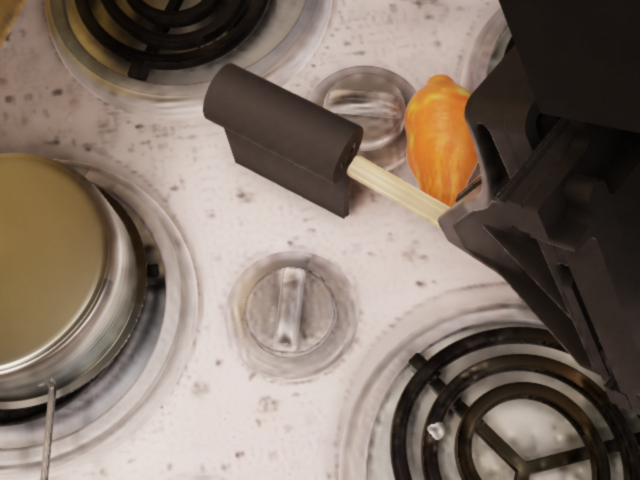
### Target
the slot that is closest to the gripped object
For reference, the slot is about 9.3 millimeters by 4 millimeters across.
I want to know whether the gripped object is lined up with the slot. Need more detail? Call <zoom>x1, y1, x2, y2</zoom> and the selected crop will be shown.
<zoom>310, 130, 410, 230</zoom>
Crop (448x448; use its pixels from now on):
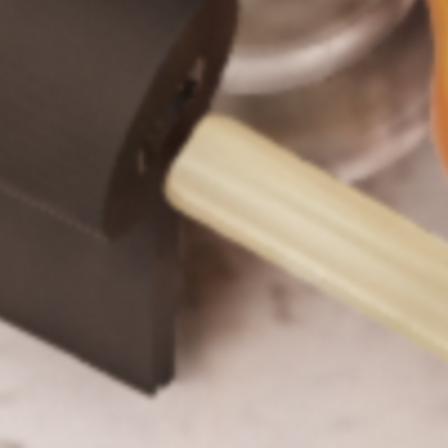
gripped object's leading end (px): (184,150)
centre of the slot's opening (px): (171,115)
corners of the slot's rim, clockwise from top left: (200,59), (199,82), (143,171), (143,148)
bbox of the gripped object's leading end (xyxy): [158, 104, 211, 196]
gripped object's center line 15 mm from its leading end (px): (346,242)
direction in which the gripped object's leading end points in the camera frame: [-0.86, -0.50, 0.10]
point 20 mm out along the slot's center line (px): (390,224)
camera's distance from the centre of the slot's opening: 29.4 cm
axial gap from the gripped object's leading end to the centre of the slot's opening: 2.5 mm
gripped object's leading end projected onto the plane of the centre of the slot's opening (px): (158,137)
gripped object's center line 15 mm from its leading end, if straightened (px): (348,233)
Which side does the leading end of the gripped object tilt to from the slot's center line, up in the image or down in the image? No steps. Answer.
up
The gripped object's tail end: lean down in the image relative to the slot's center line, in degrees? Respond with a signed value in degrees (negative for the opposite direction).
3.0
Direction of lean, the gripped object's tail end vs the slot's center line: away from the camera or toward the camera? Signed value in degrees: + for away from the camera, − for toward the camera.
6.2
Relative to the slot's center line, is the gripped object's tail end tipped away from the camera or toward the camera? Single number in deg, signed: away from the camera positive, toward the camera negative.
6.2
